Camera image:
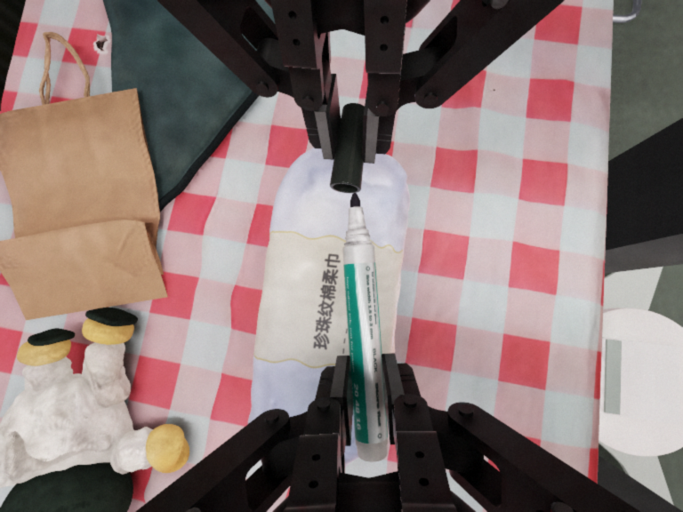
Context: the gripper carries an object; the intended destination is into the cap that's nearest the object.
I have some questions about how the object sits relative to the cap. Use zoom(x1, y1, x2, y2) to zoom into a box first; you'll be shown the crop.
zoom(310, 150, 410, 250)
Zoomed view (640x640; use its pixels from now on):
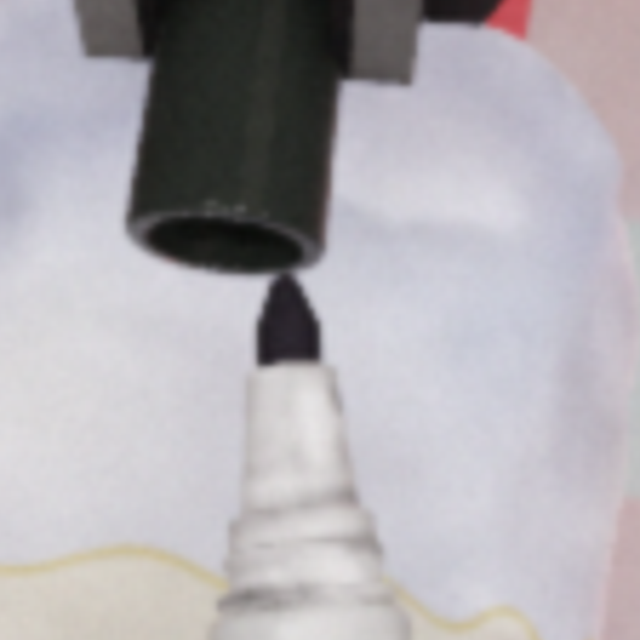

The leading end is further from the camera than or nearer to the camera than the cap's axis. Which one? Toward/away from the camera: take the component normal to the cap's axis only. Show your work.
Leading end at (284, 276), cap at (224, 244)
Gap along the axis ≈ 3.6 mm
Pushed straight in, it lands at (289, 232)
Its miss has a component of 20.3 px nearer to the camera
Scale that way ≈ 4.0 px/mm
Offset = 20.3 / 4.0 = 5.1 mm
Final answer: nearer

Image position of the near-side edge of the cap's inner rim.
(226, 218)

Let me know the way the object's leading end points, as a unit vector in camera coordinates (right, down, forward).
[-0.07, -1.00, 0.06]

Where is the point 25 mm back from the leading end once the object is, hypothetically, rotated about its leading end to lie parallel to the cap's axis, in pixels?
(245, 590)
